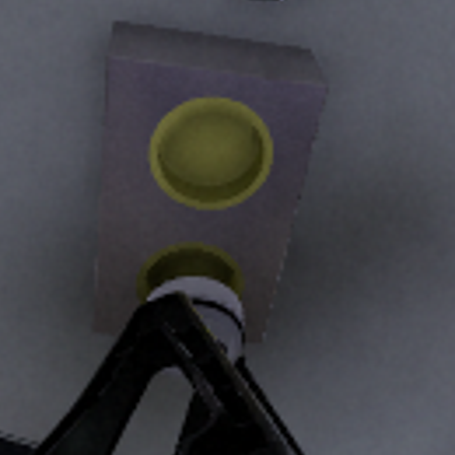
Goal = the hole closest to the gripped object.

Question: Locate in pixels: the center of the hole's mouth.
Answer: (190, 286)

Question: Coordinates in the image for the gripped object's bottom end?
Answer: (192, 314)

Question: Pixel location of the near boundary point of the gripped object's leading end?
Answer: (190, 275)

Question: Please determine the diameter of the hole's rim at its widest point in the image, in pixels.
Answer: 93 px

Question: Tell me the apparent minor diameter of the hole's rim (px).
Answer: 72 px

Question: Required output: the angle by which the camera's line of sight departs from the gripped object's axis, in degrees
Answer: 42°

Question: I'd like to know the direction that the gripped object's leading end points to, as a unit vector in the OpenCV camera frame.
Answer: [-0.06, -0.61, 0.79]

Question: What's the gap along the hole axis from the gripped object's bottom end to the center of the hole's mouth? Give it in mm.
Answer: 20.1 mm

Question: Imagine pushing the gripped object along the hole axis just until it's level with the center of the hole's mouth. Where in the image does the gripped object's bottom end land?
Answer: (190, 270)

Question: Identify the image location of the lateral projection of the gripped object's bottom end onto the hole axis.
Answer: (192, 331)

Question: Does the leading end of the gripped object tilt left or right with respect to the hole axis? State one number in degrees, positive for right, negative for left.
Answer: 1

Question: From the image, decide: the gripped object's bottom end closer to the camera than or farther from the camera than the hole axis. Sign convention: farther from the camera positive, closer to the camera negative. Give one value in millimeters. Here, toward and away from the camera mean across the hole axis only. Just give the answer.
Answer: -6.3

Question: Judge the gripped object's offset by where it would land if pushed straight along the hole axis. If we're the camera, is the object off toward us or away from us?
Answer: toward us
